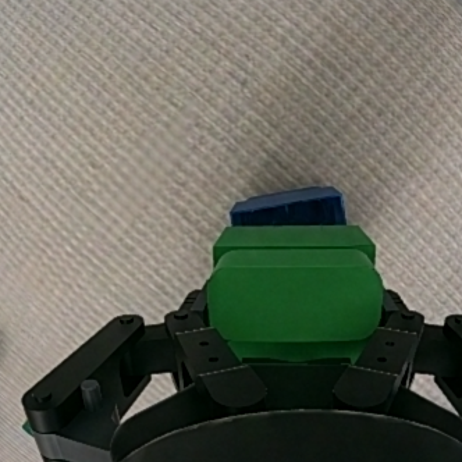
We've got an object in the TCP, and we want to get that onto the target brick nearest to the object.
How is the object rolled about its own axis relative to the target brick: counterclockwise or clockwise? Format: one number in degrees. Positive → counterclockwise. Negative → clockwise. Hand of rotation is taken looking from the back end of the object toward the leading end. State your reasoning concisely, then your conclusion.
Across its leading end, its midline runs from (228, 288) to (355, 287)
Matched to the target brick, that would run from (229, 297) to (355, 278)
So it's rolled about 9° clockwise
Answer: -9

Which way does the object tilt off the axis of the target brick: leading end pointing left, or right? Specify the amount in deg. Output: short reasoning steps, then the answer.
Leading end at (292, 288)
50 mm back along its center line: (294, 337)
If it were straight, that would be at (297, 337)
The difference has a component of 3.1 px left
At about 2.71 px/mm, that's 3.1 / 2.71 = 1.1 mm
Its back end leans asin(1.1 / 50) = 1° that way, so its leading end points right
Answer: Right, 1 degree

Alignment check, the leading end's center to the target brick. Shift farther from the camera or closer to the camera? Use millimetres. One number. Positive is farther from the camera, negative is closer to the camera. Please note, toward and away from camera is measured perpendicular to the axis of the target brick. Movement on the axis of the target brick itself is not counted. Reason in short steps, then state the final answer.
Leading end at (292, 288), target brick at (294, 257)
Gap along the axis ≈ 31.9 mm
Pushed straight on, it lands at (289, 268)
Its miss has a component of 10.1 px farther from the camera
Scale that way ≈ 1.7 px/mm
Offset = 10.1 / 1.7 = 5.9 mm
Answer: -5.9

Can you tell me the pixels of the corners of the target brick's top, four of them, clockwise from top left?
(228, 211), (342, 192), (354, 299), (248, 315)

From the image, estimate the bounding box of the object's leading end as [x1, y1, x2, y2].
[225, 224, 358, 344]

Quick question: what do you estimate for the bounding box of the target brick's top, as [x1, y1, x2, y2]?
[228, 192, 354, 315]

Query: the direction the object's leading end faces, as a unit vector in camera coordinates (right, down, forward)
[0.11, -0.19, 0.98]

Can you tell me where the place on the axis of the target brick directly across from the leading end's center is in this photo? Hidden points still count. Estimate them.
(297, 276)
